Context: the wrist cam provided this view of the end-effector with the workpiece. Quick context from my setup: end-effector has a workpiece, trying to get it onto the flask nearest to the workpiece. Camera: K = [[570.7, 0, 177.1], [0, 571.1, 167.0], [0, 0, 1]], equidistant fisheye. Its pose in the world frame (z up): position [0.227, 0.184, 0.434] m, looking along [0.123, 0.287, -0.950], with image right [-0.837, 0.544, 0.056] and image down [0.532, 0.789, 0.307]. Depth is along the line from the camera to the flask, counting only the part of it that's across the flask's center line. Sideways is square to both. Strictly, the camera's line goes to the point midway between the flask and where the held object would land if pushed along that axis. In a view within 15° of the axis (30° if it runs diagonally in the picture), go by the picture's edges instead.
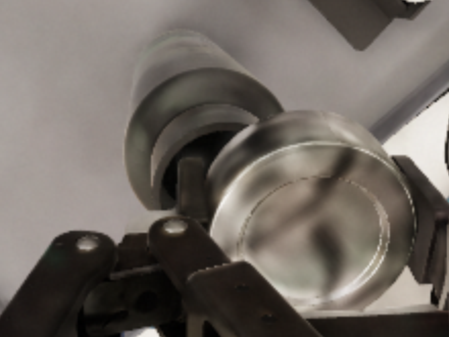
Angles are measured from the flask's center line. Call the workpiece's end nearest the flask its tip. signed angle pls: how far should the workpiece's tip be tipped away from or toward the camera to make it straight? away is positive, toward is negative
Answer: +5°

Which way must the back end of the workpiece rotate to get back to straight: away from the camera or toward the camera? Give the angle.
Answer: Toward the camera, 5°

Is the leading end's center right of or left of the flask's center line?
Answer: Right

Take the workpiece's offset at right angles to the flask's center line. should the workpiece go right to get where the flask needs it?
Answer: no

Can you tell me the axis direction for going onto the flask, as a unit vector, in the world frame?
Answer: [0.00, 0.00, -1.00]

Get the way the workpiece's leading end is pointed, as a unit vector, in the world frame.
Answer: [-0.13, -0.07, -0.99]

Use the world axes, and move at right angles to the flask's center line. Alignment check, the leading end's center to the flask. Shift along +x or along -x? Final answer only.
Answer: +x

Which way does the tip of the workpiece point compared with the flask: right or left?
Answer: Right
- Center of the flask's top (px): (225, 193)
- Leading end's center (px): (299, 202)
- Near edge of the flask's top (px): (190, 130)
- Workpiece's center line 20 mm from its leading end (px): (313, 240)
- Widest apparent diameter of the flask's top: 147 px
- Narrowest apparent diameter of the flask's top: 135 px
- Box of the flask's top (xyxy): [151, 121, 296, 259]
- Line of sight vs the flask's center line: 22°
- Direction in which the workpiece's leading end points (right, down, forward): [0.01, -0.43, 0.90]
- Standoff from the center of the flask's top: 28.9 mm
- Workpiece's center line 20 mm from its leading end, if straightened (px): (319, 231)
